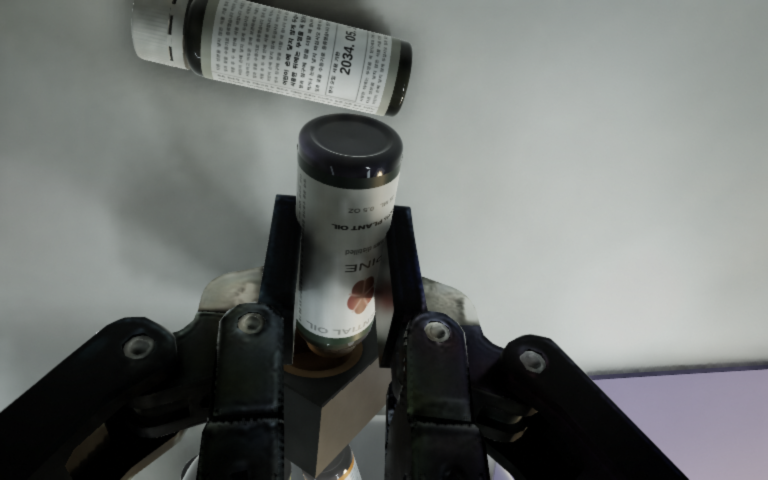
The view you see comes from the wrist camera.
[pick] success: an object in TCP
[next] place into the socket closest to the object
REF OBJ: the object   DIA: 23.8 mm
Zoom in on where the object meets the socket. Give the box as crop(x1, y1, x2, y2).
crop(110, 50, 540, 480)
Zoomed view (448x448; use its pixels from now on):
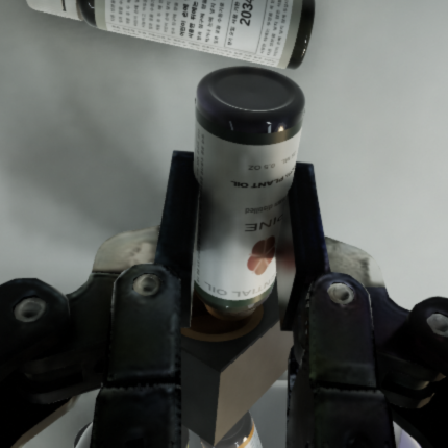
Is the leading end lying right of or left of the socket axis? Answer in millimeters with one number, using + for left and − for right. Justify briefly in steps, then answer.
Leading end at (230, 298), socket at (213, 307)
Gap along the axis ≈ 3.5 mm
Pushed straight in, it lands at (230, 308)
Its miss has a component of 16.8 px right
Scale that way ≈ 3.35 px/mm
Offset = 16.8 / 3.35 = 5.0 mm
Final answer: -5.0
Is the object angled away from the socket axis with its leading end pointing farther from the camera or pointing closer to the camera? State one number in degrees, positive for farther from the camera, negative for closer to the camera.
14
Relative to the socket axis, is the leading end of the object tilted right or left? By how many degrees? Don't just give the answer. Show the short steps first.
Leading end at (230, 298)
50 mm back along its center line: (244, 163)
If it were straight, that would be at (245, 140)
The difference has a component of 0.0 px right
At about 4.07 px/mm, that's 0.0 / 4.07 = 0.0 mm
Its rear end leans asin(0.0 / 50) = 0° that way
Final answer: 0°
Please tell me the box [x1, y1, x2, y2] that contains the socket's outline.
[171, 283, 253, 334]
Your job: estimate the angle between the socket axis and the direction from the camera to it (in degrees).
52°
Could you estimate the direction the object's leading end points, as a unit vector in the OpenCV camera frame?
[-0.13, 0.76, 0.63]
